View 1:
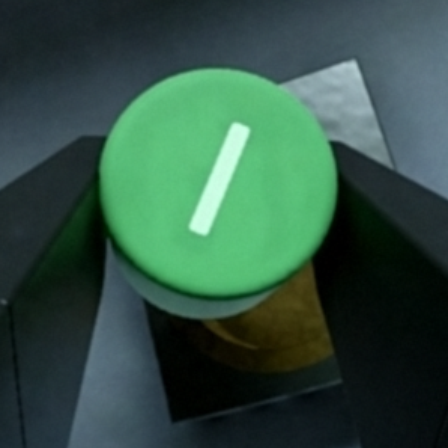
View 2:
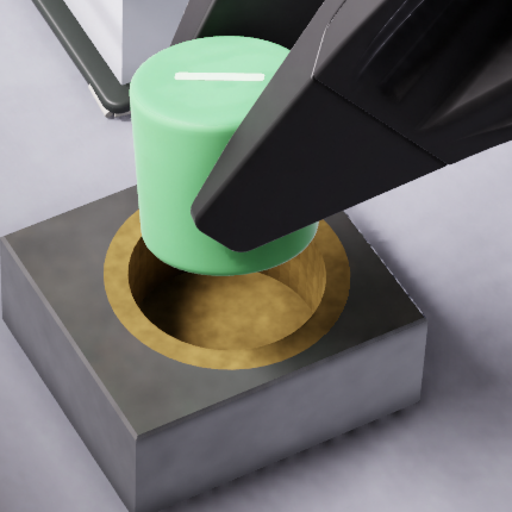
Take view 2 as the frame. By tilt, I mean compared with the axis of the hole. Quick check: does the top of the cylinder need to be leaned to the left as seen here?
No.
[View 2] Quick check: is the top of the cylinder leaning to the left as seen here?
Yes.
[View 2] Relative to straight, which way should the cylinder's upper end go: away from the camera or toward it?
Its upper end should go toward the camera.
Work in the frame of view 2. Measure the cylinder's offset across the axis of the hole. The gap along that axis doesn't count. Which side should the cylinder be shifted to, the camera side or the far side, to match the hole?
The far side, 7.2 mm.
